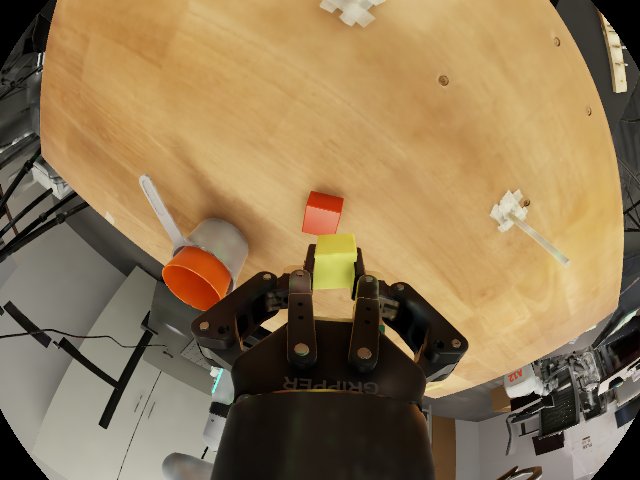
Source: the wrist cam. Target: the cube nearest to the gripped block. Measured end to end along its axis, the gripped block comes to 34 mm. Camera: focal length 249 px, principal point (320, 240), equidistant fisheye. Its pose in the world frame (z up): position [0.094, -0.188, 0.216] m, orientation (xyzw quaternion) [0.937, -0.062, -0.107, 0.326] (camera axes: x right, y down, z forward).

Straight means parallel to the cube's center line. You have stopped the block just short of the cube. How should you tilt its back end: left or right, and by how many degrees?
Left, 2.7°
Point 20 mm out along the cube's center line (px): (316, 236)

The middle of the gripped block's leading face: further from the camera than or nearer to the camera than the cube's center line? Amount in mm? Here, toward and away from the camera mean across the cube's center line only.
Nearer, 4.8 mm

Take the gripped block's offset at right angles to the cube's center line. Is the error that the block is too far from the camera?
No
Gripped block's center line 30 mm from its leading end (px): (333, 268)

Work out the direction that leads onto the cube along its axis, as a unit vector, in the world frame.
[0.00, 0.00, -1.00]
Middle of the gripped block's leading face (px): (334, 249)

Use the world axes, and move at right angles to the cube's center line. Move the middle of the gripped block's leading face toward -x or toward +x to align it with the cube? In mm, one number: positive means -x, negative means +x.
17.2

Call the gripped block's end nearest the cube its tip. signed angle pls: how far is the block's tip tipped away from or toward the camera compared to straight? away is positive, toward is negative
+16.0°

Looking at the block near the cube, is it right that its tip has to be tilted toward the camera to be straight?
Yes

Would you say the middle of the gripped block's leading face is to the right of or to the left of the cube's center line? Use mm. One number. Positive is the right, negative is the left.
16.5

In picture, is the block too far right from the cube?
Yes
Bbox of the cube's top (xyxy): [301, 204, 341, 240]
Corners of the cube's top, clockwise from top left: (305, 204), (341, 212), (334, 240), (301, 232)
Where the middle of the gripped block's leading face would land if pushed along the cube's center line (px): (338, 222)
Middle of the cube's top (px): (320, 223)
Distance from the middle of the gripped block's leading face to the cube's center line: 17.2 mm
